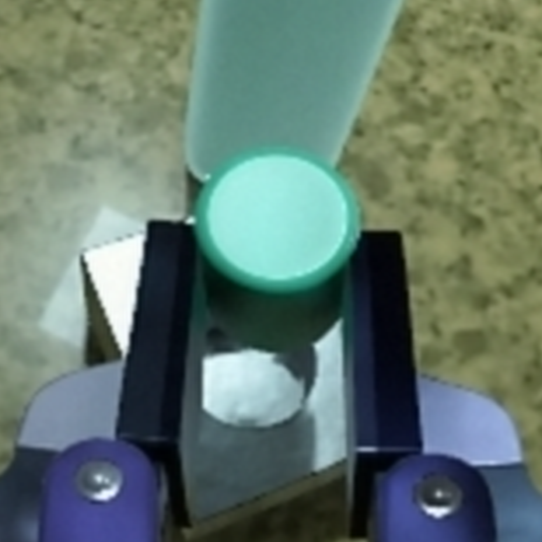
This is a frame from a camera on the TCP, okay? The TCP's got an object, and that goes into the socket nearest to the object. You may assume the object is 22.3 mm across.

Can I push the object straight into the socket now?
Not yet. Tilt the object's top 8° right and 2° away from the camera, pivoting on its lower end. Move the object 1.5 mm towards the camera. Then push it straight in.

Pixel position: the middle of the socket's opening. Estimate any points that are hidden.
[249, 361]

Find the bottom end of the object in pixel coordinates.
[275, 287]

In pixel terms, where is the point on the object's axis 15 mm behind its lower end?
[276, 247]

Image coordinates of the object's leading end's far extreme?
[299, 228]

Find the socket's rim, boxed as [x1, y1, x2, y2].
[180, 298, 317, 426]

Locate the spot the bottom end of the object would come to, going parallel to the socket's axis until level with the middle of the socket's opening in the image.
[249, 353]

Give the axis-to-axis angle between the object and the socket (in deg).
8
